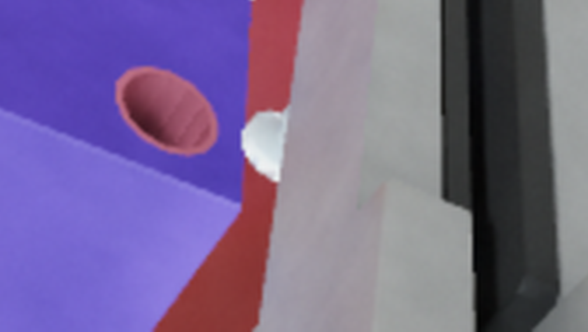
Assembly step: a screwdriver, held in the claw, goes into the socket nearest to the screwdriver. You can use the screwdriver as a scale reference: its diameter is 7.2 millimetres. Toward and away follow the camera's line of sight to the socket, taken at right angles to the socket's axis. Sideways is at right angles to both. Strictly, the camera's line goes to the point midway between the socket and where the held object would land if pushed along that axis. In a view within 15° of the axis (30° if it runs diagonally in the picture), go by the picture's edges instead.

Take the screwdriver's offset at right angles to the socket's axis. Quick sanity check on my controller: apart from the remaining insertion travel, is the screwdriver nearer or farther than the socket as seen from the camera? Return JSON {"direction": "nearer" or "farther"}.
{"direction": "nearer"}

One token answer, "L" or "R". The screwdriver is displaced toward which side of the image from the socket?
R

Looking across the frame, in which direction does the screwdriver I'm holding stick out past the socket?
To the right.
